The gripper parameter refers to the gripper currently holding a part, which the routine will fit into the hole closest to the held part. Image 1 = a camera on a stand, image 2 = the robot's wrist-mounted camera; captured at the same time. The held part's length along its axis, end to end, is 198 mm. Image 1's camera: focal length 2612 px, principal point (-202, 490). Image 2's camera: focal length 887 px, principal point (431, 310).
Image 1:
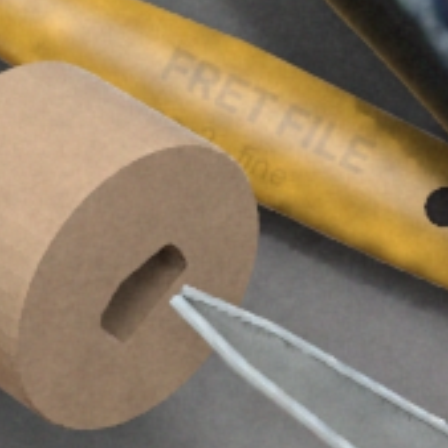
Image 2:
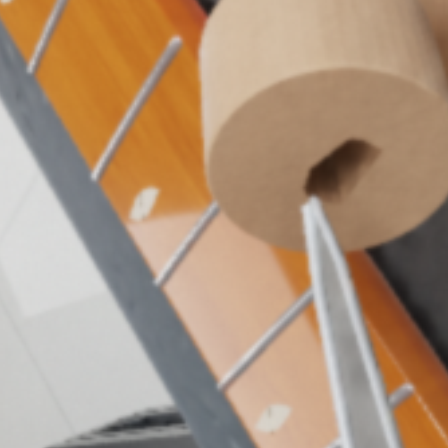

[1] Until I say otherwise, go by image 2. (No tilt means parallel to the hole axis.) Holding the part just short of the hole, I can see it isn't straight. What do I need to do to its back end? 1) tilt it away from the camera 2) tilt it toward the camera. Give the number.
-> 2
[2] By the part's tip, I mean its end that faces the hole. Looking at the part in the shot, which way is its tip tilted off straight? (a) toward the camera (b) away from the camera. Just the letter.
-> a
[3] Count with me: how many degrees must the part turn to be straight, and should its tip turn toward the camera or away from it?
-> 3 degrees, away from the camera.
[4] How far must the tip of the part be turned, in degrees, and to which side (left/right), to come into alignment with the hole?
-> 4 degrees, right
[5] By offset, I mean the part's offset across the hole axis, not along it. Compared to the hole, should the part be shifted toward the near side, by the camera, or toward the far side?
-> Toward the far side, 4.0 mm.
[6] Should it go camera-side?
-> No.
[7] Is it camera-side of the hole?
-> Yes.
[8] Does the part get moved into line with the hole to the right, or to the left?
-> right
